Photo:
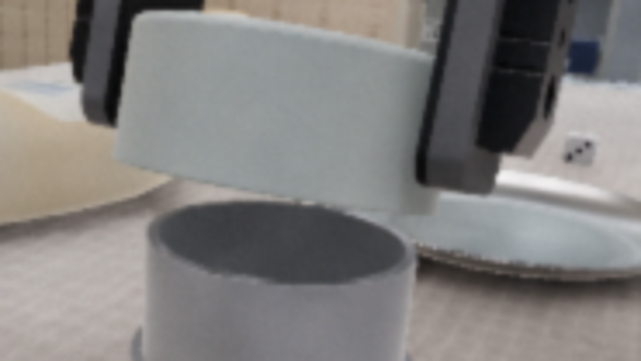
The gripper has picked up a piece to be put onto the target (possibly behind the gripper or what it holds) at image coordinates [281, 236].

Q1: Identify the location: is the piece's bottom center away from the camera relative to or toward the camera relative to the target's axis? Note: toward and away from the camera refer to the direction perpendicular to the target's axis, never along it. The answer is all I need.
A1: toward
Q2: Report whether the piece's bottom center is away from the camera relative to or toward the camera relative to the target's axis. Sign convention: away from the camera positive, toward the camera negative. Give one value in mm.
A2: -4.1
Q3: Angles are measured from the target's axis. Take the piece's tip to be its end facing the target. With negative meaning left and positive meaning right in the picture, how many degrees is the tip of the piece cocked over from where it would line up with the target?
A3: -5°
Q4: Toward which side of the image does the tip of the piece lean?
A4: Left
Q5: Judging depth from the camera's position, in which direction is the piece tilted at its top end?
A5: Away from the camera's position
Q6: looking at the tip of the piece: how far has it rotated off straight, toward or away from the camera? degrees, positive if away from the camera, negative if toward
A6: -11°
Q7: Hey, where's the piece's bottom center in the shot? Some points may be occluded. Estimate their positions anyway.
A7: (273, 185)
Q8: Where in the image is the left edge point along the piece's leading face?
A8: (114, 157)
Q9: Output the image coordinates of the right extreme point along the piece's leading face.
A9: (434, 213)
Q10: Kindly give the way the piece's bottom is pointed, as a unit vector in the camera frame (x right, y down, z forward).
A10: [-0.17, 0.98, 0.10]
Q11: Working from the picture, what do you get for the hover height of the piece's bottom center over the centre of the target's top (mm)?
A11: 9.7 mm
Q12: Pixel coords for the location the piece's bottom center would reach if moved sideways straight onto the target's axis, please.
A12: (286, 180)
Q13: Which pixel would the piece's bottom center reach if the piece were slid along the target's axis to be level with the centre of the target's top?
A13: (269, 243)
